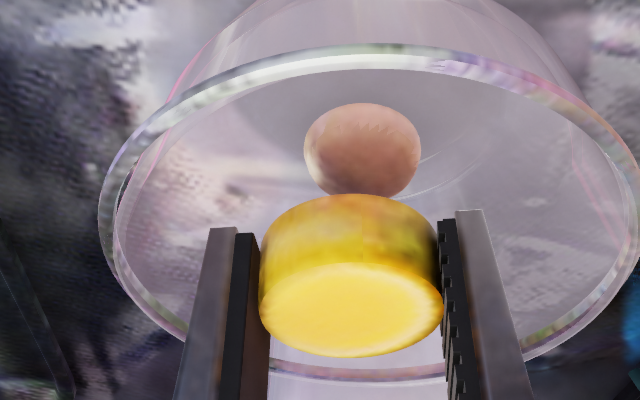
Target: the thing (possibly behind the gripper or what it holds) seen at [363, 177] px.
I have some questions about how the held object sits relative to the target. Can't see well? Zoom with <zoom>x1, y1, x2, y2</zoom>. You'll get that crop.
<zoom>180, 50, 510, 380</zoom>
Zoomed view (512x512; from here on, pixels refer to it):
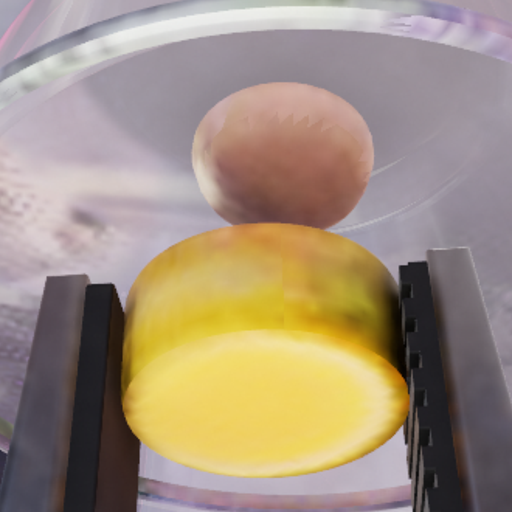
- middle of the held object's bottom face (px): (262, 307)
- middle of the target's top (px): (285, 198)
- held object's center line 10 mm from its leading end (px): (262, 379)
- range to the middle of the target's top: 13.7 cm
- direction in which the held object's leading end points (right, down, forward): [0.03, -0.76, 0.65]
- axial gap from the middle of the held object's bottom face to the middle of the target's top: 0.0192 m
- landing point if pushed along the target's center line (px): (262, 186)

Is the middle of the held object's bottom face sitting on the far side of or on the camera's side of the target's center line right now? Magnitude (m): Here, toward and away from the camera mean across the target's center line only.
0.0022 m to the camera's side
